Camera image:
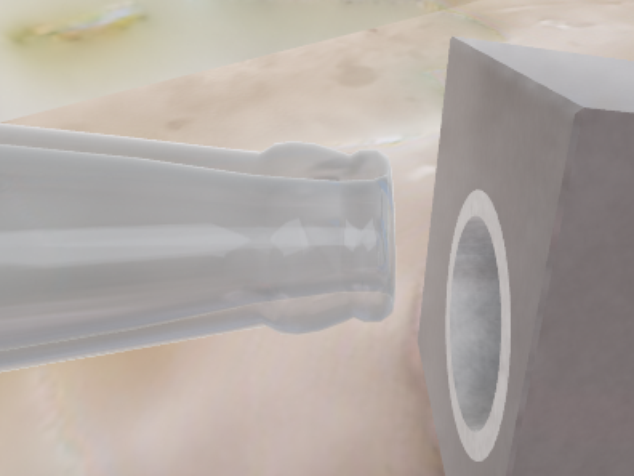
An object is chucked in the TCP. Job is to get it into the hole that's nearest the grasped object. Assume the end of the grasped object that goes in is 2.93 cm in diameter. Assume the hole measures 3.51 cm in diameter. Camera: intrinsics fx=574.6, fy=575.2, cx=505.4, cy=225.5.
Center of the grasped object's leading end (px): (391, 235)
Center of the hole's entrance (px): (471, 320)
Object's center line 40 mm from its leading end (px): (106, 243)
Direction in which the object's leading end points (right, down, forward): [0.97, -0.03, 0.24]
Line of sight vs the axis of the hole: 76°
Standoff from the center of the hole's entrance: 14 mm
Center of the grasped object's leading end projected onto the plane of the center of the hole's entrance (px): (475, 238)
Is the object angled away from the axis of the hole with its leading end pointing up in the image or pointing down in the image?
Up
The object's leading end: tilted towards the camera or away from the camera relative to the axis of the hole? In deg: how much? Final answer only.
Towards, 3°
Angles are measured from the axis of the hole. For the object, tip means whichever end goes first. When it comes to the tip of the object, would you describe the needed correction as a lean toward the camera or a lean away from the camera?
Away
